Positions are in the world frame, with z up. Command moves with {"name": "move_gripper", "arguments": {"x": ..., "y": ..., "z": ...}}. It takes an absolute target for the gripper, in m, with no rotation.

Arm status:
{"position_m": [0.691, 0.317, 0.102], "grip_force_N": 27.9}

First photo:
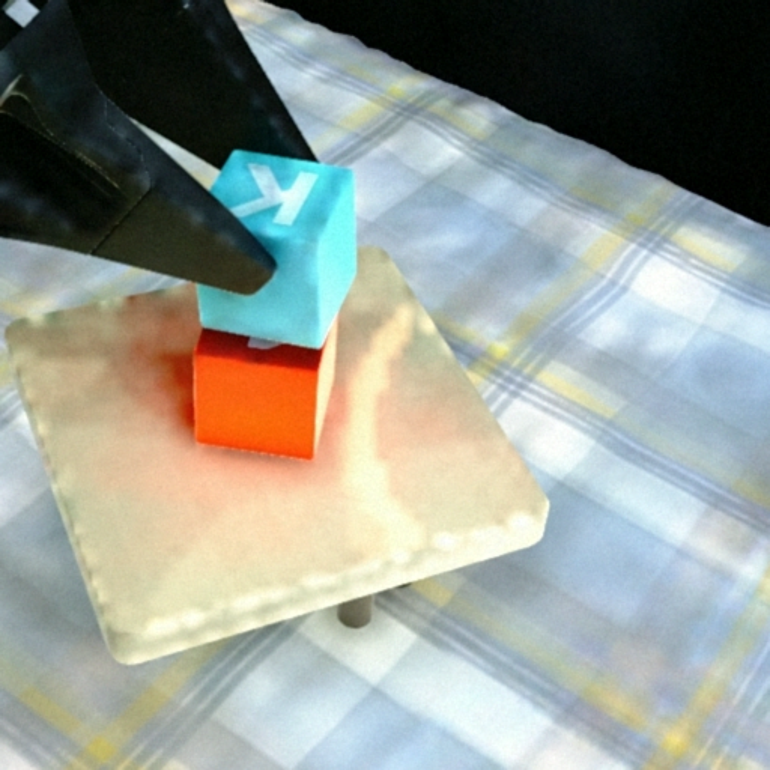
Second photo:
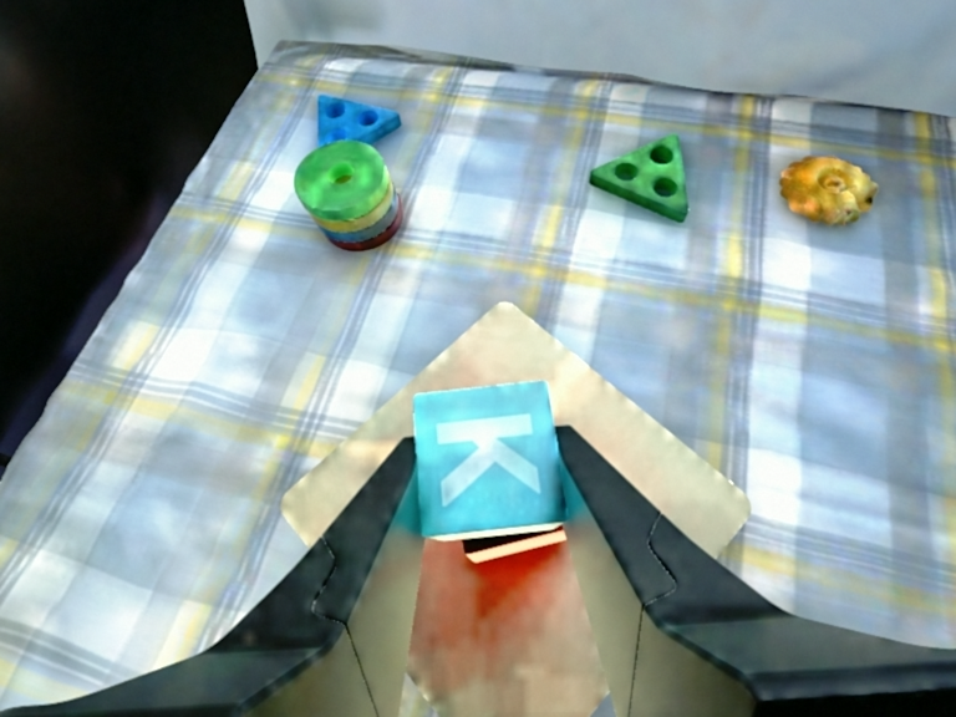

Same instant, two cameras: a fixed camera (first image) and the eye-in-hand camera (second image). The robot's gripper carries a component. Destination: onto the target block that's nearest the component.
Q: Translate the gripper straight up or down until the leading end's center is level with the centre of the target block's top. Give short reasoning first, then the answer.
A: Now at [0.691, 0.317, 0.102]
Move by [0.000, 0.000, -0.004]
x: 0.691 + 0.000 = 0.691
y: 0.317 + 0.000 = 0.317
z: 0.102 - 0.004 = 0.098
Final answer: {"name": "move_gripper", "arguments": {"x": 0.691, "y": 0.317, "z": 0.098}}
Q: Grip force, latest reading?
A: 27.9 N
